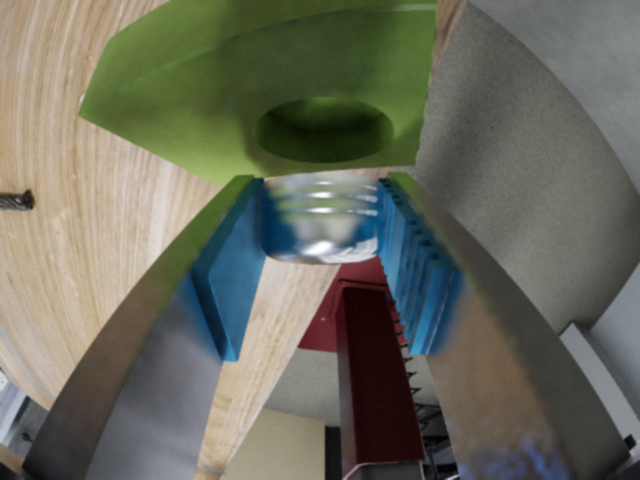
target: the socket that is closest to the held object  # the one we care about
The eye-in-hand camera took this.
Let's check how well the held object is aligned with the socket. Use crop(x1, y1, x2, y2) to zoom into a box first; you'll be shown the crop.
crop(220, 50, 500, 330)
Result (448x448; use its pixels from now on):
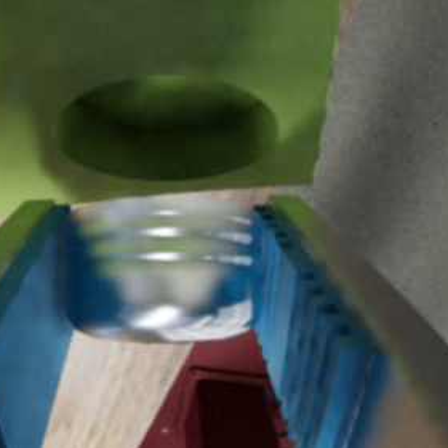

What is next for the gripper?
Tilt the held object's tail end 6.3° toward the camera, pivoting on its leading end. Move the held object 5.6 mm toward the camera. Then guide it straight in.
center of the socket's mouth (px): (166, 139)
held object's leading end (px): (163, 219)
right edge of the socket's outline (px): (276, 141)
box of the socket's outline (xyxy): [53, 75, 278, 181]
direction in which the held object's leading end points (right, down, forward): [0.00, -1.00, 0.01]
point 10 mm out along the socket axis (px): (167, 193)
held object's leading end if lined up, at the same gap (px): (167, 209)
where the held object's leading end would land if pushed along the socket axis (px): (162, 153)
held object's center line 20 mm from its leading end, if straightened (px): (164, 335)
